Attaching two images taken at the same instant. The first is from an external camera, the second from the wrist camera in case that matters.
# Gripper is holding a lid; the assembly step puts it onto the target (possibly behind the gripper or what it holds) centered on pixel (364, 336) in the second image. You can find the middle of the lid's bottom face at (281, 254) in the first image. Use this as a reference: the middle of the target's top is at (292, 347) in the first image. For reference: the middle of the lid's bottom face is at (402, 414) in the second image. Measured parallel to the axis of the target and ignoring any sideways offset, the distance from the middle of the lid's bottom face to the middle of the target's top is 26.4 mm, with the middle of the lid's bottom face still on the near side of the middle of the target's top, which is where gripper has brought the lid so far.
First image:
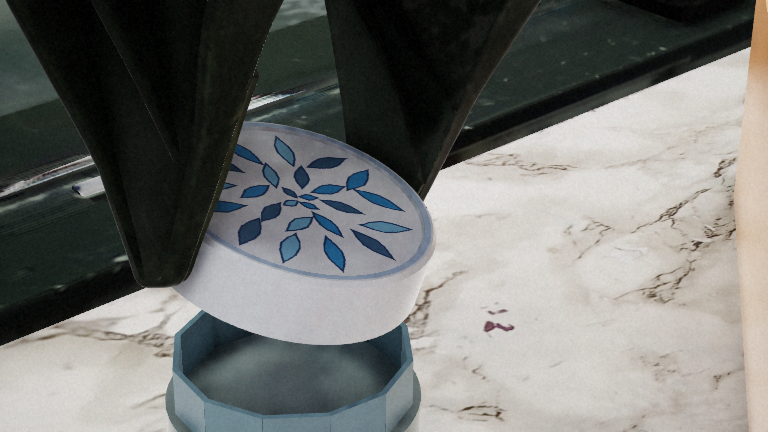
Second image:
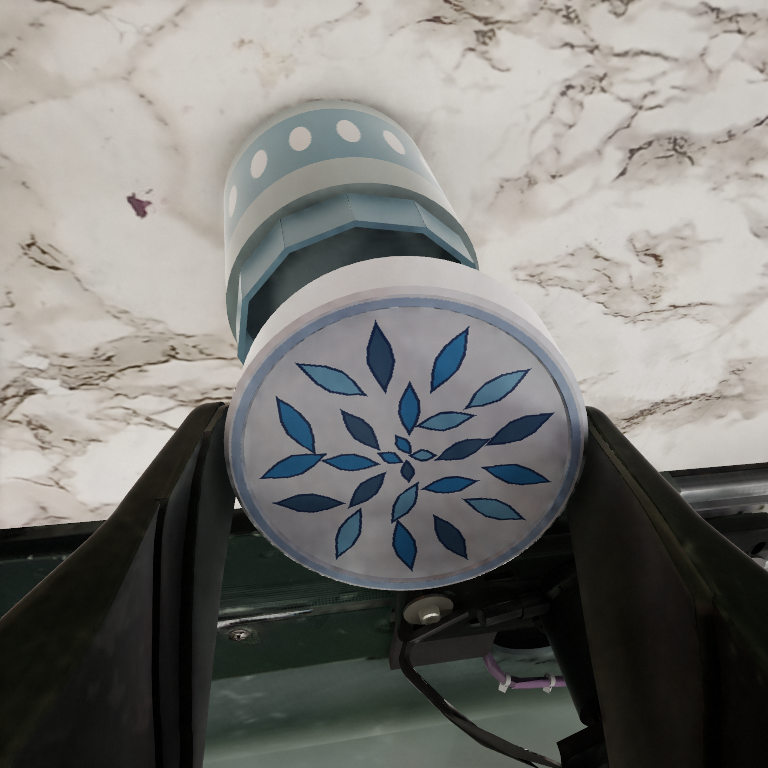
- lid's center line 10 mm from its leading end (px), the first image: (292, 218)
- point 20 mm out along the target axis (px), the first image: (291, 274)
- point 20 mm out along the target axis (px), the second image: (381, 395)
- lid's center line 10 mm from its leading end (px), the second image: (405, 441)
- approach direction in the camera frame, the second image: [-0.19, -0.65, 0.73]
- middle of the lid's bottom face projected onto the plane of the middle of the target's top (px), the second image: (378, 333)
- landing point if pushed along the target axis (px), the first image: (284, 352)
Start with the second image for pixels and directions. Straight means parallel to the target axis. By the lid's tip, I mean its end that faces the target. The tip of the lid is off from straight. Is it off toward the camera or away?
away
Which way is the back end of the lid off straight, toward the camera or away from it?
Toward the camera, by 15.3°.
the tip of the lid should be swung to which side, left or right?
left
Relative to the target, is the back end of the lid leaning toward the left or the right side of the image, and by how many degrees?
Toward the left side, 6.2 degrees
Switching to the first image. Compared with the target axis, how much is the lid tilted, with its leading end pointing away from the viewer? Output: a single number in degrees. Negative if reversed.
3.8
